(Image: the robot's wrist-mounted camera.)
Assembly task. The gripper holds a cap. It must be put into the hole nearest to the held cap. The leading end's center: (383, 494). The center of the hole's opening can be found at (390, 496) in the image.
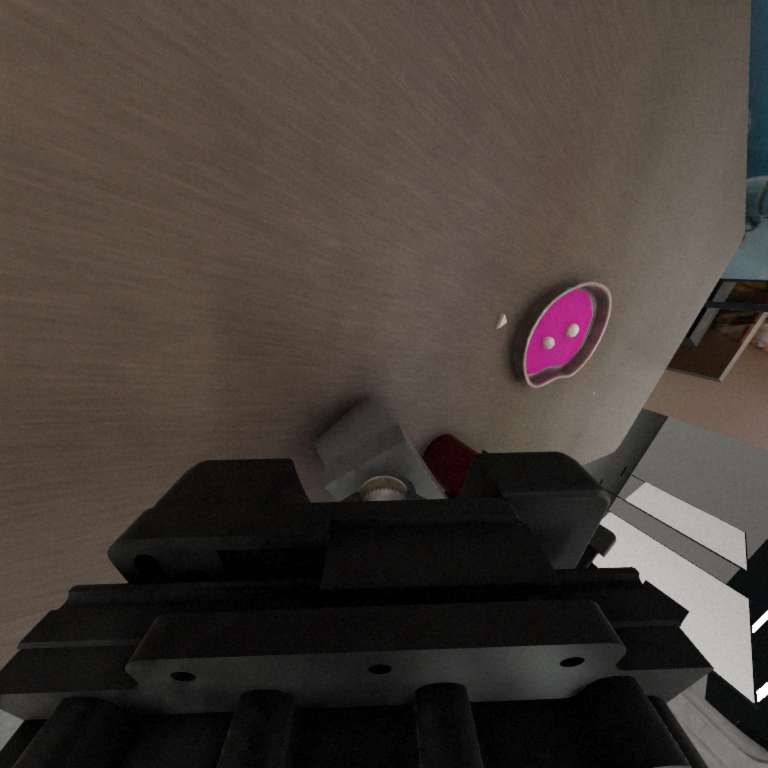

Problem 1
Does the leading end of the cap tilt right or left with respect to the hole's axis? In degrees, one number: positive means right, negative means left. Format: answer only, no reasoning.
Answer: +8

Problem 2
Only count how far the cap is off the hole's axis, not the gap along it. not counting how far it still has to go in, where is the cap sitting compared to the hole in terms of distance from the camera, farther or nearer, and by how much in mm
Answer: nearer, 14.7 mm

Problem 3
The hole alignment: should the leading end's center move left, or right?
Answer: Right

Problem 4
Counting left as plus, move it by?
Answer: -4.1 mm
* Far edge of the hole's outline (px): (394, 514)
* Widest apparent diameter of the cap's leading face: 49 px
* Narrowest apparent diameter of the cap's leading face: 36 px
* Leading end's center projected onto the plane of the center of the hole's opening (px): (380, 482)
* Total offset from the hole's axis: 15.3 mm
